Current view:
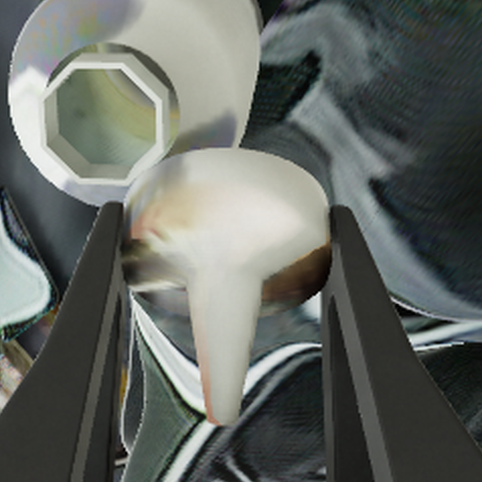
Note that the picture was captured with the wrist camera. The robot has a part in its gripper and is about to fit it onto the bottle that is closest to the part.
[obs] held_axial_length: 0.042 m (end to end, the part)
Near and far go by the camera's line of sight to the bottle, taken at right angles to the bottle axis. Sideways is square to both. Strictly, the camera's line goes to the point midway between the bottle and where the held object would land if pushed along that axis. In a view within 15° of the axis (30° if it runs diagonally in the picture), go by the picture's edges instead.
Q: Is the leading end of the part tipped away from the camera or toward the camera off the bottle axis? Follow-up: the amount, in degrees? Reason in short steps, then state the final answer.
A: Leading end at (226, 210)
30 mm back along its center line: (223, 359)
If it were straight, that would be at (210, 289)
The difference has a component of 72.3 px away from the camera
At about 5.55 px/mm, that's 72.3 / 5.55 = 13.0 mm
Its tail end leans asin(13.0 / 30) = 26° that way, so its leading end points toward the camera
So: Toward, 26°
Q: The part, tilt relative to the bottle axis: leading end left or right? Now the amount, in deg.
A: Left, 16°
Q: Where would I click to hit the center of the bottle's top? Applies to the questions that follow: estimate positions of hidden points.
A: (99, 125)
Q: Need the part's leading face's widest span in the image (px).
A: 203 px
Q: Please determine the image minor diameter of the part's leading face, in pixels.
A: 120 px
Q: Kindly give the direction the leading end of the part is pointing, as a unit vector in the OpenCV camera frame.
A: [0.02, -0.67, 0.74]
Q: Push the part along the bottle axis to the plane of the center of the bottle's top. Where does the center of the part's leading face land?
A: (238, 148)
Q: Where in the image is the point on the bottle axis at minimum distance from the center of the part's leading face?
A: (54, 180)
